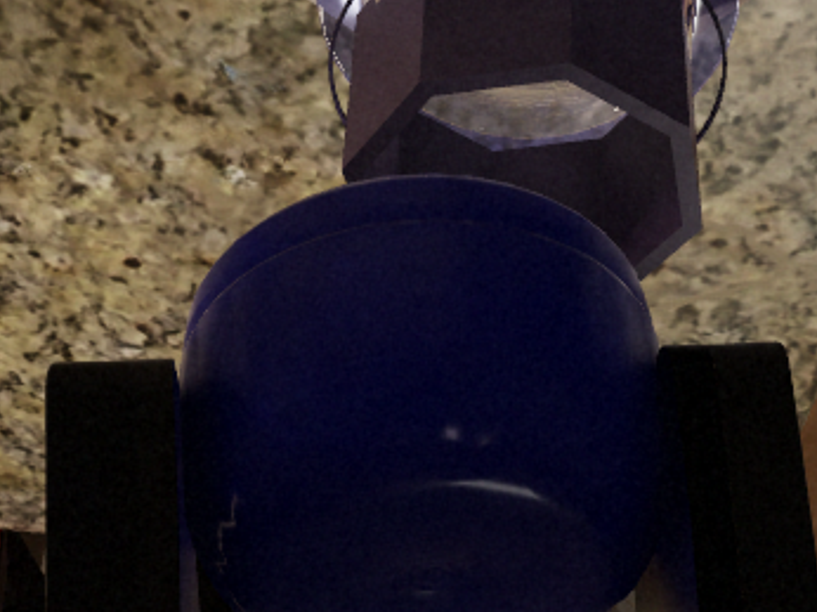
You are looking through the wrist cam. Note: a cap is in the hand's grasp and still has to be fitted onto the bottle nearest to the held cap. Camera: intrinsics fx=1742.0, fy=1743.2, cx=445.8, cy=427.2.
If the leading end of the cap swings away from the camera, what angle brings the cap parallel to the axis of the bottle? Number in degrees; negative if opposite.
1
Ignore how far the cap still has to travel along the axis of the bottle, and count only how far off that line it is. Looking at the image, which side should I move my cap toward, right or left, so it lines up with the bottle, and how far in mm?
Right, 7.3 mm
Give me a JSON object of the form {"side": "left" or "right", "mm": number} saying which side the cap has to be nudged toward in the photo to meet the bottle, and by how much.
{"side": "right", "mm": 7.3}
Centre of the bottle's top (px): (525, 200)
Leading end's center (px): (416, 322)
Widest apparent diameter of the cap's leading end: 454 px
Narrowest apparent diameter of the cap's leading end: 288 px
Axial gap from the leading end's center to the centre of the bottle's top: 11.8 mm
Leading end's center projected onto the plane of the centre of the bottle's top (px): (423, 197)
